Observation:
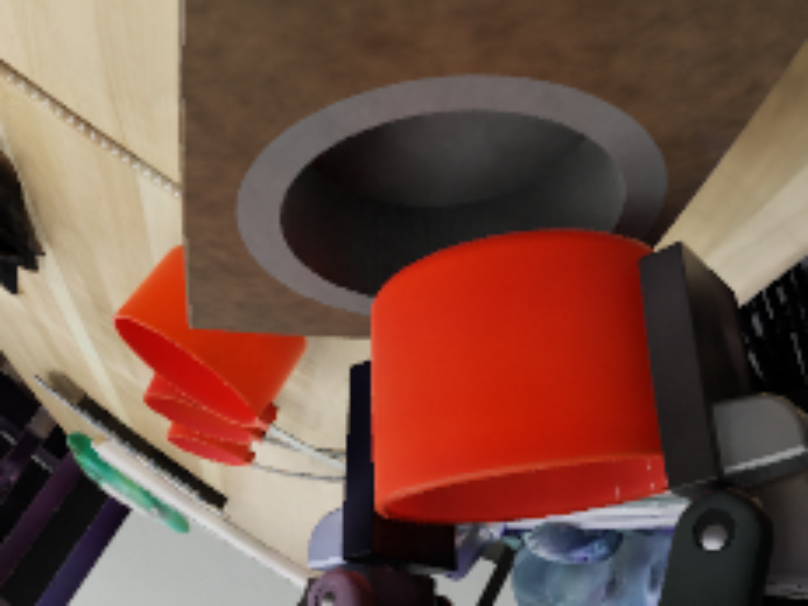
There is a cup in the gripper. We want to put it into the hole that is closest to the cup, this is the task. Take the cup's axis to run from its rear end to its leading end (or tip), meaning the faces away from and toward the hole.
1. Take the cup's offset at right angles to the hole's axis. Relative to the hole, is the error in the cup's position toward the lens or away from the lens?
Away from the lens

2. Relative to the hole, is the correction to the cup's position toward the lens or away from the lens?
Toward the lens

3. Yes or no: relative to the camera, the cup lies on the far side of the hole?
Yes

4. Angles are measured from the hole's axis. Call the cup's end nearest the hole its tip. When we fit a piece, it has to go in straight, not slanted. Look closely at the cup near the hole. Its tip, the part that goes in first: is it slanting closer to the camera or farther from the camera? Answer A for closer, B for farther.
A

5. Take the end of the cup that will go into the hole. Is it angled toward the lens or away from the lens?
Toward the lens

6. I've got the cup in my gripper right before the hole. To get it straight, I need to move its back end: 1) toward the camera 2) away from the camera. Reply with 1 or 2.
1

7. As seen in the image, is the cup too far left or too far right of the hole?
Too far right

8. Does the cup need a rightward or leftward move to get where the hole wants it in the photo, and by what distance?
Leftward, 9.2 mm
